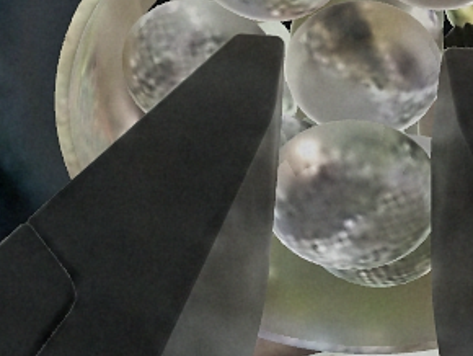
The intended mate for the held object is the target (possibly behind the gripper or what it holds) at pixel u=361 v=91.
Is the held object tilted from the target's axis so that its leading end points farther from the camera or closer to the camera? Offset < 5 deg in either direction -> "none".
none
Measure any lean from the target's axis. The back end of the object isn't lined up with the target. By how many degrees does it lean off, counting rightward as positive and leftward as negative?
+3°
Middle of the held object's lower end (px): [352, 189]
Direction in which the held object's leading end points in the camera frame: [-0.01, -0.56, 0.83]
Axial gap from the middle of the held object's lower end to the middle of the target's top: 14.1 mm
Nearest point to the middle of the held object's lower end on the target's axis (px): [351, 185]
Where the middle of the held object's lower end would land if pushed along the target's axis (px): [362, 95]
